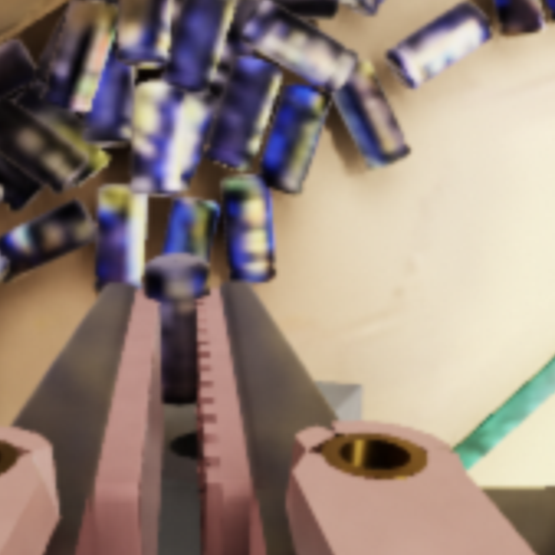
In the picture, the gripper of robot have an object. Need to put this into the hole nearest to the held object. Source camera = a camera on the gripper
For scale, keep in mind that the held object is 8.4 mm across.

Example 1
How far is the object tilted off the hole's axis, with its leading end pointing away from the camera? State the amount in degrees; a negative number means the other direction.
10

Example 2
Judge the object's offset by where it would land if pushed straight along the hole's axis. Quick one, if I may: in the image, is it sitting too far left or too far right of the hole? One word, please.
left

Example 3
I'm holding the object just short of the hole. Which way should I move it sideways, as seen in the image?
Right.

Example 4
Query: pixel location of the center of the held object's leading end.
[180, 394]

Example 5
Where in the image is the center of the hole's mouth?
[213, 443]

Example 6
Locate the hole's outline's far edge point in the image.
[212, 429]

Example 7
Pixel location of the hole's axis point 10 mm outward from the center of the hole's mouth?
[209, 371]

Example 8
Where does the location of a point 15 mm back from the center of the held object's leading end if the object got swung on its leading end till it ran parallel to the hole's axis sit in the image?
[173, 281]

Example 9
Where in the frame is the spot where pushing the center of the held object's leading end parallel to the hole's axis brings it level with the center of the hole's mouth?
[183, 445]
